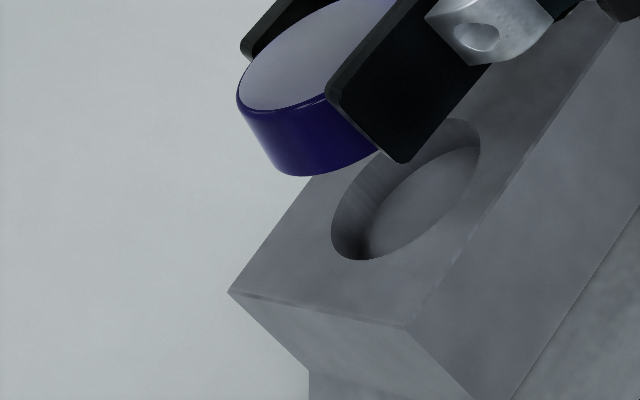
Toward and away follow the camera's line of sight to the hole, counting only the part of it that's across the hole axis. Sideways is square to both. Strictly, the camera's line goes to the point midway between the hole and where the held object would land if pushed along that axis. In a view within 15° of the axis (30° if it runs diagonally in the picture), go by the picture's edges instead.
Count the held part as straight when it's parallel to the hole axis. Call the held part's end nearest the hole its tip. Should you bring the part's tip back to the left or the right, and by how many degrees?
The right, 10°
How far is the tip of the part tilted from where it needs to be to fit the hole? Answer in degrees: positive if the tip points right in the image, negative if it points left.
-10°
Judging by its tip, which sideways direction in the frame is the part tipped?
Left
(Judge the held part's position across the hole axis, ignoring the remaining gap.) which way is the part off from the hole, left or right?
right
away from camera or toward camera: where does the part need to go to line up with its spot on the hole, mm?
away from camera, 24 mm
